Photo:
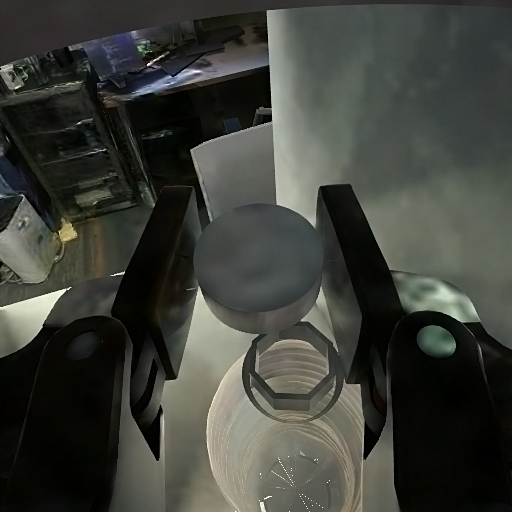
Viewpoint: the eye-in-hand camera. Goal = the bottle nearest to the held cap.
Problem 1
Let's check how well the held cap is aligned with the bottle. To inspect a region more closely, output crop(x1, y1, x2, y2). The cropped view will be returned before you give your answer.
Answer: crop(150, 170, 390, 410)
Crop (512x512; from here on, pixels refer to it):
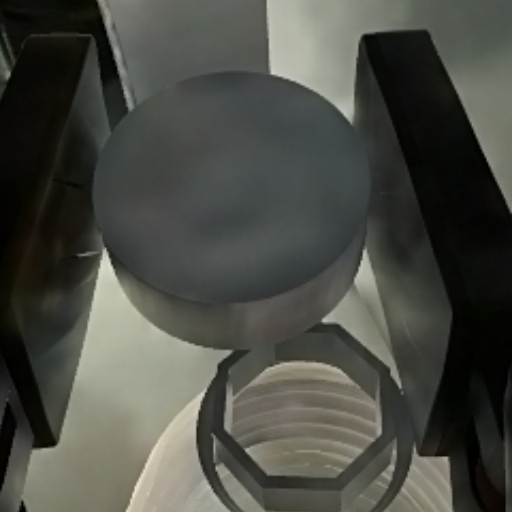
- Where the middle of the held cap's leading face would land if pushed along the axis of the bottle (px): (247, 321)
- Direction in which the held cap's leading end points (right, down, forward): [0.07, 0.55, 0.84]
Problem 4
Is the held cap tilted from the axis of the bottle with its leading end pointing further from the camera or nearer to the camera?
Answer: Further
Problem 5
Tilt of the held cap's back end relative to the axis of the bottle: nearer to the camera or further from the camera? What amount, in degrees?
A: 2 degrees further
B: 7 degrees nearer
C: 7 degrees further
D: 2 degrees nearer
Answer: B
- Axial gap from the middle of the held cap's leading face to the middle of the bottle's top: 19.1 mm
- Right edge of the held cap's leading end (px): (363, 221)
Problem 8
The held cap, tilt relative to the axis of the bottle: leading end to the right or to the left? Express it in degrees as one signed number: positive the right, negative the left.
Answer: -1
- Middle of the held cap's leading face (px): (236, 230)
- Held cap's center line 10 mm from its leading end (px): (230, 180)
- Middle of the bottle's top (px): (302, 400)
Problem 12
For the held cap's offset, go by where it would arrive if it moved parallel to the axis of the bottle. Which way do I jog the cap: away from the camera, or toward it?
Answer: toward
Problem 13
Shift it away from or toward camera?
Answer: Toward
